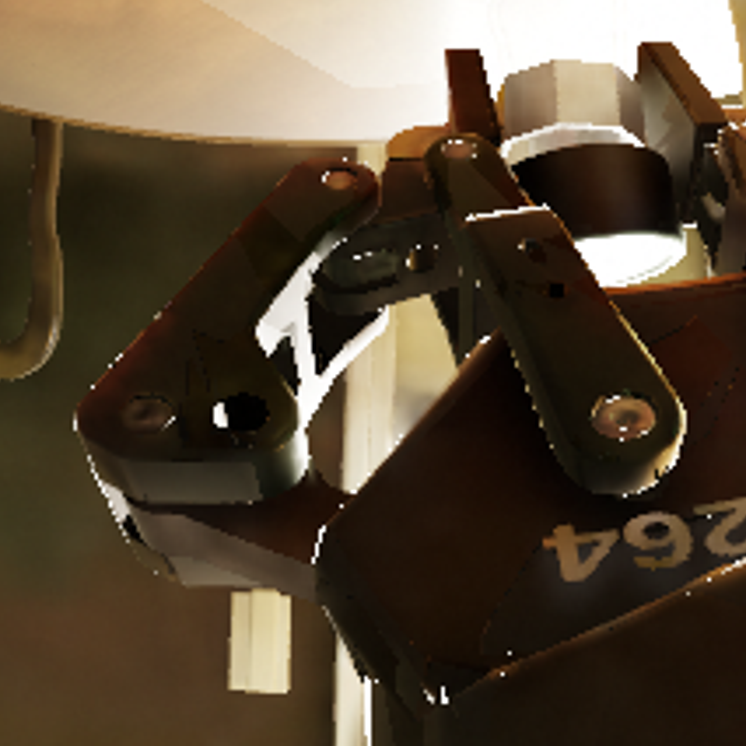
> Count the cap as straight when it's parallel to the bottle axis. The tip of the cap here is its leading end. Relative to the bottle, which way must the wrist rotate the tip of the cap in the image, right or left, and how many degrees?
Right, 5 degrees
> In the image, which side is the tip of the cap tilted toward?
Left
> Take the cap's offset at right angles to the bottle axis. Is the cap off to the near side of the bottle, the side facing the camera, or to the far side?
near
